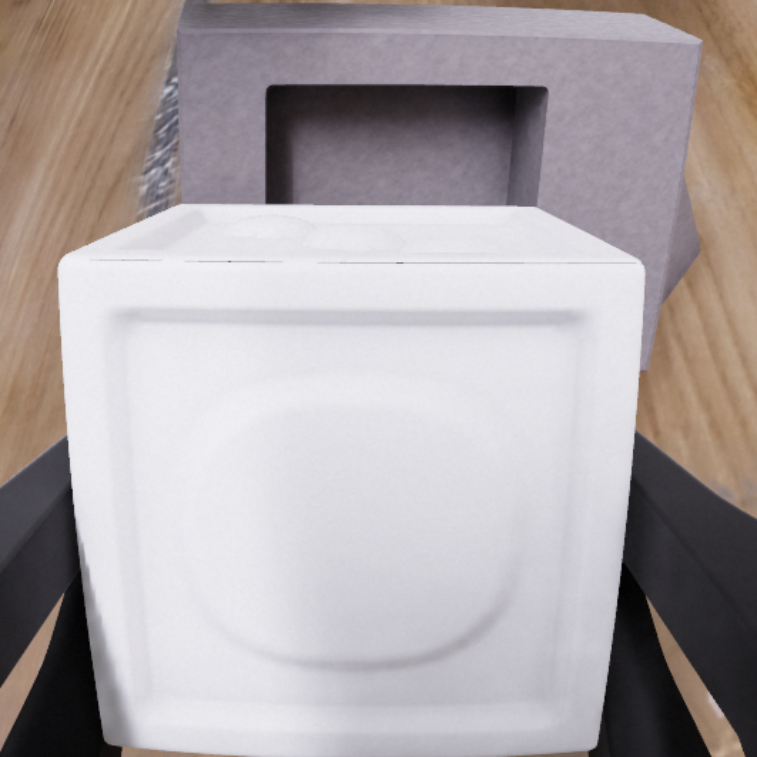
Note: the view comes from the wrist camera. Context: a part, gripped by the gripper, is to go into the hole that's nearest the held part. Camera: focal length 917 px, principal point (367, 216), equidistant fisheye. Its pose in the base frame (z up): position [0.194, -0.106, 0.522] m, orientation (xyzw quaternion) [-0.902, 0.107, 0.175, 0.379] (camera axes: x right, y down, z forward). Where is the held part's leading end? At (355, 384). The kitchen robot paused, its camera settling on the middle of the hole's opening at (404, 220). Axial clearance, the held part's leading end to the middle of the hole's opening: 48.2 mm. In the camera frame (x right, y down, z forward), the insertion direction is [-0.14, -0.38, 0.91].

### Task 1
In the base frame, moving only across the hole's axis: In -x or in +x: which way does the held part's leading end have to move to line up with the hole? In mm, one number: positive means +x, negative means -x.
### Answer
16.4
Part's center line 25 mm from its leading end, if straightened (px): (382, 491)
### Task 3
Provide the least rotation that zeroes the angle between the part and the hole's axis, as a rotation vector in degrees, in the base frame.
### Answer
[18, 4, -1]
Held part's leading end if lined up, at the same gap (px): (463, 344)
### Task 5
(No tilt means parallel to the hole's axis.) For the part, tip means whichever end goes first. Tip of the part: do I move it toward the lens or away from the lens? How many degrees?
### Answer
Toward the lens, 18.3°
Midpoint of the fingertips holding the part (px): (355, 431)
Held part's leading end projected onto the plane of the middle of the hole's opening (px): (322, 250)
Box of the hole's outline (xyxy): [265, 84, 549, 346]
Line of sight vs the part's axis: 16.3 degrees
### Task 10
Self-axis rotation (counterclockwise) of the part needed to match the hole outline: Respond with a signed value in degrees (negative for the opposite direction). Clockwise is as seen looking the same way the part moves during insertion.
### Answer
-0.5
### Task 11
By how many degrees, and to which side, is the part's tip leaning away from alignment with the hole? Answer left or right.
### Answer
2.5 degrees, right
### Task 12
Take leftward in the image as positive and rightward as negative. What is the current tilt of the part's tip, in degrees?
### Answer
-2.5°
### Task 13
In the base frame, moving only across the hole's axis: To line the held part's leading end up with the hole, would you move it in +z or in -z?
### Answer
-z
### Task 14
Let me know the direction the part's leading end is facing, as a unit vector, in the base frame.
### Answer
[-0.20, 0.79, -0.58]
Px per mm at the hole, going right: 5.1
